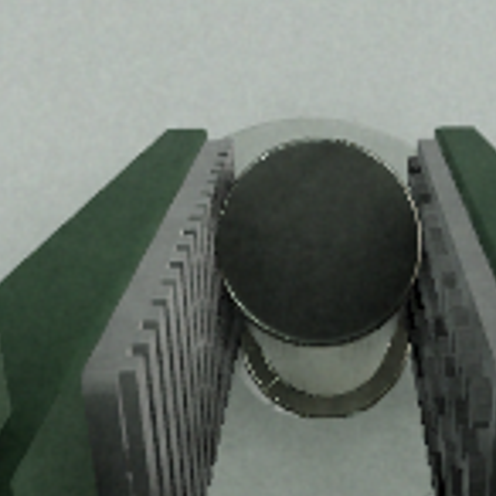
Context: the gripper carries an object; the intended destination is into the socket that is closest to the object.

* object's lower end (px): [325, 335]
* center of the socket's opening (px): [312, 334]
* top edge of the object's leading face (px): [325, 248]
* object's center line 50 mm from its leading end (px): [321, 273]
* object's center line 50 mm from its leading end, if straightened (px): [328, 338]
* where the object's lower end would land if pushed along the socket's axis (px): [325, 334]
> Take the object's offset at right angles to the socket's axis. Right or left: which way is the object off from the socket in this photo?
It's off to the right.
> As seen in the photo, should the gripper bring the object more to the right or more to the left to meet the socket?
It should bring it more to the left.
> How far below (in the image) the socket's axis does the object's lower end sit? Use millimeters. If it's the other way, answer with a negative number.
0.0
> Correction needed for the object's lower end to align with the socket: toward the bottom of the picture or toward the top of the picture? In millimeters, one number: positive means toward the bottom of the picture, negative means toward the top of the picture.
0.0
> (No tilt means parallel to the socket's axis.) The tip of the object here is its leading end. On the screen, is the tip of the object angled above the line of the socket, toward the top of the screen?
No
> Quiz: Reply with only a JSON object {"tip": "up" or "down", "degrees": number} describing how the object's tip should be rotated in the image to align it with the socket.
{"tip": "up", "degrees": 8}
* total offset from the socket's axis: 2.2 mm
